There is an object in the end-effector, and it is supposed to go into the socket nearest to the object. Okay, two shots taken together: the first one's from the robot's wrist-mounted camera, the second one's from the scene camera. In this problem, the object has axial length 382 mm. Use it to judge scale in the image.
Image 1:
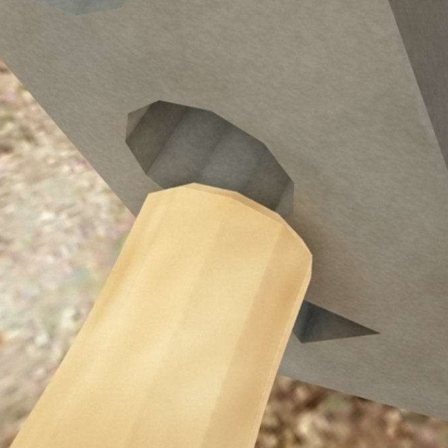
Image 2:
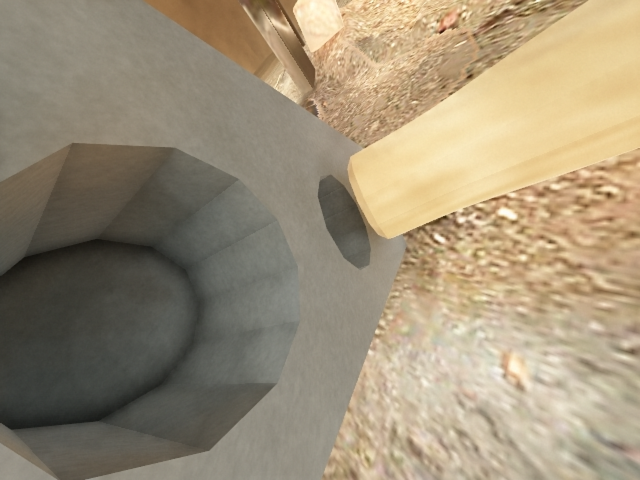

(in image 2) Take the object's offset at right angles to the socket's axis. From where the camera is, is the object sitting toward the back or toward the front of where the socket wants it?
back

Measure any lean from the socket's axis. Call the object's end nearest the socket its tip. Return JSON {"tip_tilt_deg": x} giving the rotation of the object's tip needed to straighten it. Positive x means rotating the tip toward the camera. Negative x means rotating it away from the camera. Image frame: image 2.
{"tip_tilt_deg": -4}

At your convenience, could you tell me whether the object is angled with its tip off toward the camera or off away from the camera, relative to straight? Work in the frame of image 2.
Toward

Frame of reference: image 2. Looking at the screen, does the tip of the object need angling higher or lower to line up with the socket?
Higher

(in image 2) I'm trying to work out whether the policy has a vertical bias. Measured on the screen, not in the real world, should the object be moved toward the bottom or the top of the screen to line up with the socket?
Bottom
